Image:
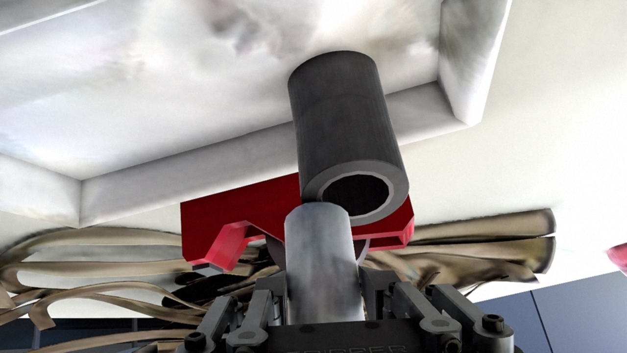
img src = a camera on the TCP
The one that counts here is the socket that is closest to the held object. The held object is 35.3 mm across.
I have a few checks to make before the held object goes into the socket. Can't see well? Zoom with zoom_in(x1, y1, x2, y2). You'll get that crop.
zoom_in(180, 120, 390, 330)
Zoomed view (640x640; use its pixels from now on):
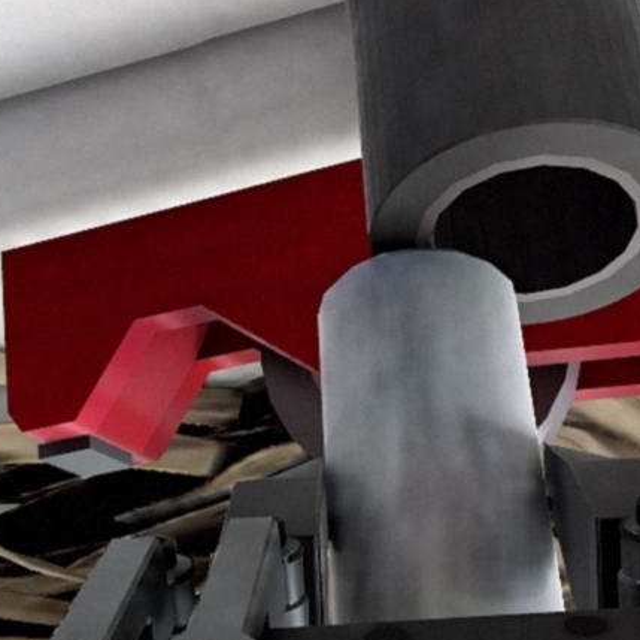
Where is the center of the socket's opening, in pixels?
(534, 233)
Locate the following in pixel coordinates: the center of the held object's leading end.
(416, 298)
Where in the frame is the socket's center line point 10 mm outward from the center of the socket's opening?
(542, 279)
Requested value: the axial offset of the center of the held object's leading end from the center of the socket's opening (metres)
0.0023
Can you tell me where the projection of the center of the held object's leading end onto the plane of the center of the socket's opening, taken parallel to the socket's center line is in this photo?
(415, 287)
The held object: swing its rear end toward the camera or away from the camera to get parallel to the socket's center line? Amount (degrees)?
1° toward
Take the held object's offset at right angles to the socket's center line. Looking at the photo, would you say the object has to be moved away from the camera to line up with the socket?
No
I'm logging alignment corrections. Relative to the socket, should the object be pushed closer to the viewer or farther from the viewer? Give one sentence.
It should be pushed closer to the viewer.
